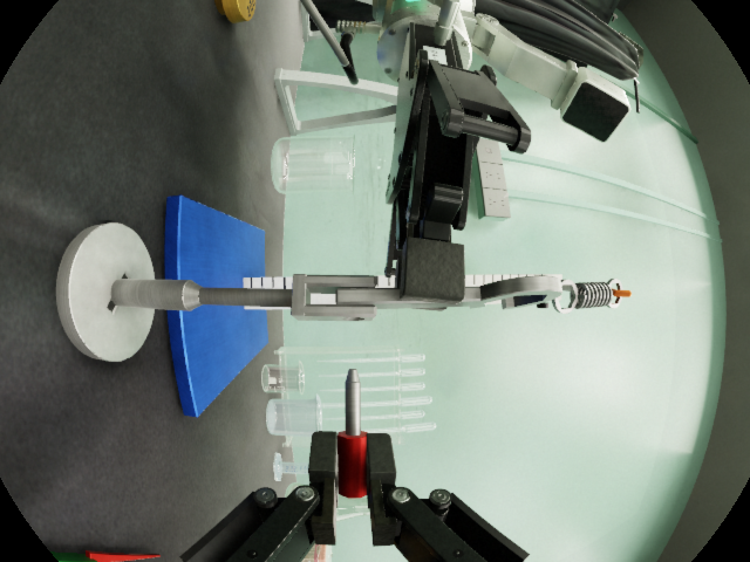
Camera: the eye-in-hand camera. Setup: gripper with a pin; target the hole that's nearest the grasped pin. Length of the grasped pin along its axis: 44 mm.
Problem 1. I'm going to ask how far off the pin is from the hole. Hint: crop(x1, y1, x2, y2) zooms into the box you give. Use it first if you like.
crop(290, 260, 470, 440)
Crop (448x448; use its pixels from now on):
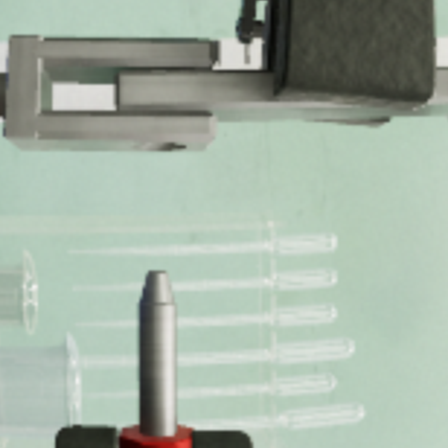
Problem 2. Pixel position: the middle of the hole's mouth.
[159, 146]
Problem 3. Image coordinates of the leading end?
[157, 270]
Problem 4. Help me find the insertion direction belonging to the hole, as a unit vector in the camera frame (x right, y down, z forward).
[-0.01, -0.96, 0.27]
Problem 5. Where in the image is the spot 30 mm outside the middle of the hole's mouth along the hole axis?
[160, 381]
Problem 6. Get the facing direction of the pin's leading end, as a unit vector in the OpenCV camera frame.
[0.00, -0.97, 0.25]
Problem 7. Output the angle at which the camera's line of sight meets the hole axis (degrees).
82
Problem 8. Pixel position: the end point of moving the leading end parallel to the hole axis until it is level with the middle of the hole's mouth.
[157, 149]
